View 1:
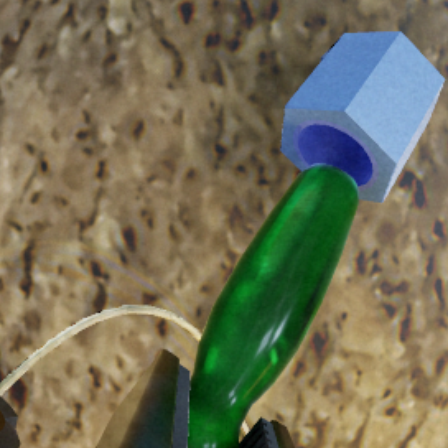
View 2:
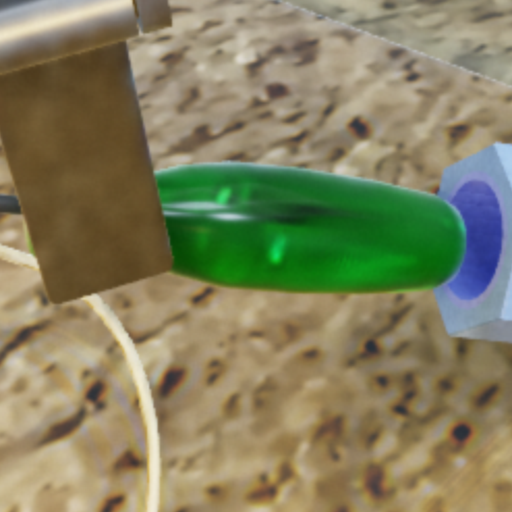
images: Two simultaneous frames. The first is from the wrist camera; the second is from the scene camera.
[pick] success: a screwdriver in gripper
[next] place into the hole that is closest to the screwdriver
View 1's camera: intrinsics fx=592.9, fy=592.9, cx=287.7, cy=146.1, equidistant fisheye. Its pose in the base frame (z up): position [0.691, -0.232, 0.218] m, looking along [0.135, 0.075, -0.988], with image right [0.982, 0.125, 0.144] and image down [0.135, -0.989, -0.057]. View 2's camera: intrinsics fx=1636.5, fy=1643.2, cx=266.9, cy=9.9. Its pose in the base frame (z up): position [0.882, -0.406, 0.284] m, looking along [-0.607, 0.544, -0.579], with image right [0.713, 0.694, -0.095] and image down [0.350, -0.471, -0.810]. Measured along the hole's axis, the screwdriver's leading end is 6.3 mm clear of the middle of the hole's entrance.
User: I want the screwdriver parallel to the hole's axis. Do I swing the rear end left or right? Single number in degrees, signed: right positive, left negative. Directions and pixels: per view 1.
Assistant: -5
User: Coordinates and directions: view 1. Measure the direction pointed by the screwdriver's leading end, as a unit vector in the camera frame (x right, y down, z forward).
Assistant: [0.42, -0.70, 0.57]
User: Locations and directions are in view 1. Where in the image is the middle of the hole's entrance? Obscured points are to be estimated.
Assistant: (334, 156)
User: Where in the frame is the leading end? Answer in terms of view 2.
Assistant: (449, 244)
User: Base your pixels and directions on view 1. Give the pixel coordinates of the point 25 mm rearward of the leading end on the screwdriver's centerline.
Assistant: (297, 250)
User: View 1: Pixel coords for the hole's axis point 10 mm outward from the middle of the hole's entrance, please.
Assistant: (317, 181)
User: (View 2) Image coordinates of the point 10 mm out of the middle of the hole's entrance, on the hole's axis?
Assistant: (427, 234)
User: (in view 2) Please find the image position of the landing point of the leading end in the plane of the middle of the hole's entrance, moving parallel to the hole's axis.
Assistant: (477, 248)
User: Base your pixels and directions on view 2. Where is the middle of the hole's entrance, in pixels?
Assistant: (470, 239)
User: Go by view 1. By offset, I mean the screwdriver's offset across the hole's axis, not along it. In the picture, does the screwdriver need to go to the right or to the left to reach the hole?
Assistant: It needs to go to the left.
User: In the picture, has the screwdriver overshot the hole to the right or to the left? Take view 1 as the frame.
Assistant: It has overshot to the right.
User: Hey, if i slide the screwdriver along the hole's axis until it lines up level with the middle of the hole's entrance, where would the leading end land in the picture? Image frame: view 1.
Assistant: (344, 163)
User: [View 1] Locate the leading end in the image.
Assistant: (333, 178)
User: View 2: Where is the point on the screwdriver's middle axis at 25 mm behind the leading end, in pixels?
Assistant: (341, 234)
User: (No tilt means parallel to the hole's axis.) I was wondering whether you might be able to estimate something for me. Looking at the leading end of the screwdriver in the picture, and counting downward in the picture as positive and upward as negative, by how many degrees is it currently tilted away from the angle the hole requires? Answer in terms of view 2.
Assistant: -2°
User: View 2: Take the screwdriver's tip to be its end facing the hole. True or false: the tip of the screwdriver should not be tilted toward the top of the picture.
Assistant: True
